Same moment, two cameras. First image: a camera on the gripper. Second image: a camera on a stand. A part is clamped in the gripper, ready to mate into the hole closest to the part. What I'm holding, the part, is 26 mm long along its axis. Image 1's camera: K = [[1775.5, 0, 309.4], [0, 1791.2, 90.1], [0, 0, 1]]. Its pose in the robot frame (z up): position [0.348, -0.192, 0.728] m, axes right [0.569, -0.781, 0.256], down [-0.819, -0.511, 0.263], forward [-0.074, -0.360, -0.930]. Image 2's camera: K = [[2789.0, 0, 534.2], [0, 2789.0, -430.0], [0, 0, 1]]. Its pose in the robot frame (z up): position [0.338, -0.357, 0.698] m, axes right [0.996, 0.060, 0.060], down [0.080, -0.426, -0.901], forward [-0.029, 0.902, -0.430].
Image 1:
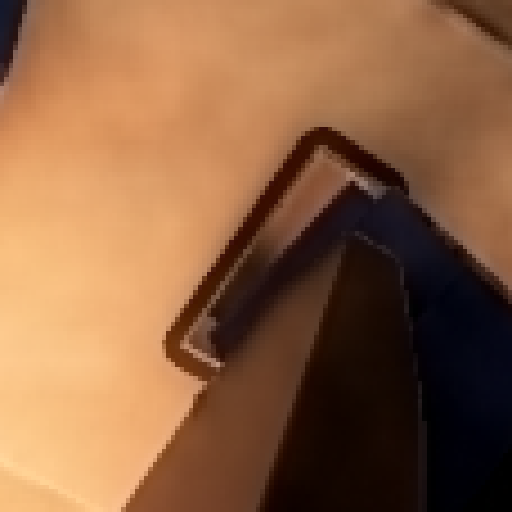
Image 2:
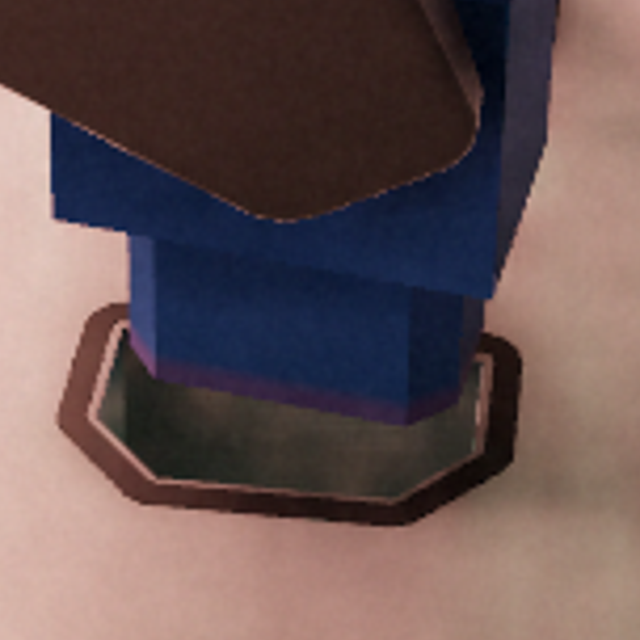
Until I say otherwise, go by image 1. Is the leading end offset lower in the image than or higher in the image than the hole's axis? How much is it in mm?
0.7 mm higher
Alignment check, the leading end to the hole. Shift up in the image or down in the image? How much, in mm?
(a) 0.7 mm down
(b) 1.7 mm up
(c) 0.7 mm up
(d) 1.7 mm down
a
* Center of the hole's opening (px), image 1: (303, 278)
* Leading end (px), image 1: (314, 287)
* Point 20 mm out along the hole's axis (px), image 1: (376, 382)
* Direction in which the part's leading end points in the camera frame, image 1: [-0.25, -0.27, 0.93]
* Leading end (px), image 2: (302, 348)
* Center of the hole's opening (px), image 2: (289, 411)
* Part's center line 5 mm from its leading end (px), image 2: (304, 267)
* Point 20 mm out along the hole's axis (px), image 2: (298, 80)
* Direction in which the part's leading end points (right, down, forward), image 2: [-0.05, 0.90, 0.43]
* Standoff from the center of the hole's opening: 3.7 mm
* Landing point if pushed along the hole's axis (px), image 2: (300, 405)
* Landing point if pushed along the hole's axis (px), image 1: (302, 270)
